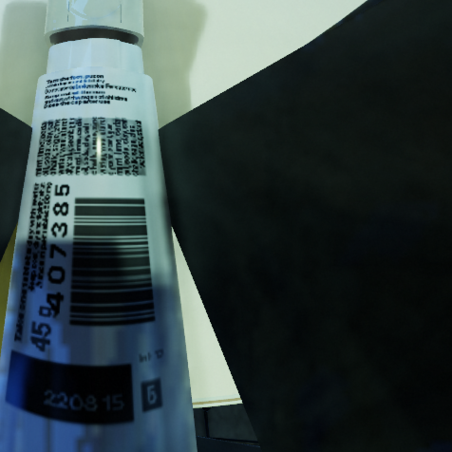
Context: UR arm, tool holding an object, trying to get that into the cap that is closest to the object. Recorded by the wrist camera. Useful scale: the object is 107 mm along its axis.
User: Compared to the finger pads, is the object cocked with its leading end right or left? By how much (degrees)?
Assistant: 0 deg
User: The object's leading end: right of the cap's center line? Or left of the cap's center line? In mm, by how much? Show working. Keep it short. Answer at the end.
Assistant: Leading end at (95, 57), cap at (94, 44)
Gap along the axis ≈ 8.8 mm
Pushed straight in, it lands at (95, 40)
Its miss has a component of 1.4 px right
Scale that way ≈ 2.16 px/mm
Offset = 1.4 / 2.16 = 0.6 mm
Final answer: 0.6 mm right
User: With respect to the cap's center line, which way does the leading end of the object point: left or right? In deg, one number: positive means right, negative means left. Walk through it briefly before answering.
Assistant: Leading end at (95, 57)
50 mm back along its center line: (95, 176)
If it were straight, that would be at (92, 177)
The difference has a component of 2.2 px right
At about 2.77 px/mm, that's 2.2 / 2.77 = 0.8 mm
Its back end leans asin(0.8 / 50) = 1° that way, so its leading end points left
Final answer: -1
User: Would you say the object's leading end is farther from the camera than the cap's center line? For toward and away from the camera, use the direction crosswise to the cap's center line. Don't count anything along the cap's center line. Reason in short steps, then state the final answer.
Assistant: Leading end at (95, 57), cap at (94, 44)
Gap along the axis ≈ 8.8 mm
Pushed straight in, it lands at (95, 40)
Its miss has a component of 4.0 px closer to the camera
Scale that way ≈ 1.13 px/mm
Offset = 4.0 / 1.13 = 3.5 mm
Final answer: No
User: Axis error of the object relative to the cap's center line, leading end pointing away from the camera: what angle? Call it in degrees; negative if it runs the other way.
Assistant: +11
